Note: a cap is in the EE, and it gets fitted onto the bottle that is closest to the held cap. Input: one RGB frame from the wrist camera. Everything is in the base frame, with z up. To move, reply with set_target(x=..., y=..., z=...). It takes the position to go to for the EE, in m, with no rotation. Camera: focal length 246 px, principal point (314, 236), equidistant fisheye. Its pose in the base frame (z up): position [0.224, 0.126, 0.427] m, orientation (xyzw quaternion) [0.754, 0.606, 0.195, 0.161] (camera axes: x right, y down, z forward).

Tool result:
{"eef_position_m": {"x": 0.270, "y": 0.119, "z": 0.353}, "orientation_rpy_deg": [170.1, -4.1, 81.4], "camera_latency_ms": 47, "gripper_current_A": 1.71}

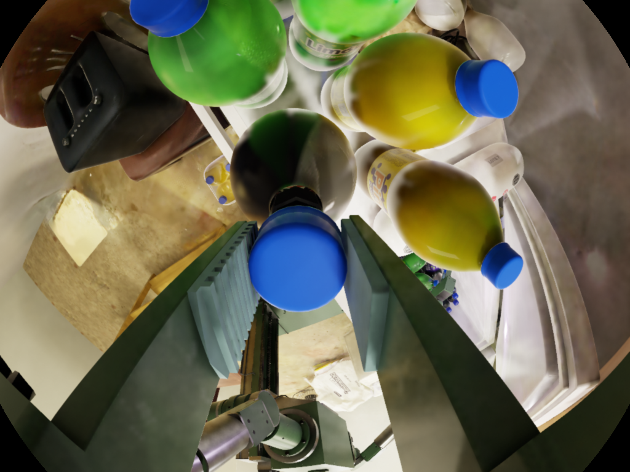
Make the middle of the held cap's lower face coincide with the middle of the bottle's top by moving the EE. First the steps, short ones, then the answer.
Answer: Now at {"x": 0.270, "y": 0.119, "z": 0.353}
Move by {"x": 0.000, "y": 0.000, "z": -0.019}
x: 0.270 + 0.000 = 0.270
y: 0.119 + 0.000 = 0.119
z: 0.353 - 0.019 = 0.334
Answer: set_target(x=0.270, y=0.119, z=0.334)
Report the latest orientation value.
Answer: [170.1, -4.1, 81.4]
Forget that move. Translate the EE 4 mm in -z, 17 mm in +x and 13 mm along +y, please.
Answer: set_target(x=0.287, y=0.132, z=0.349)
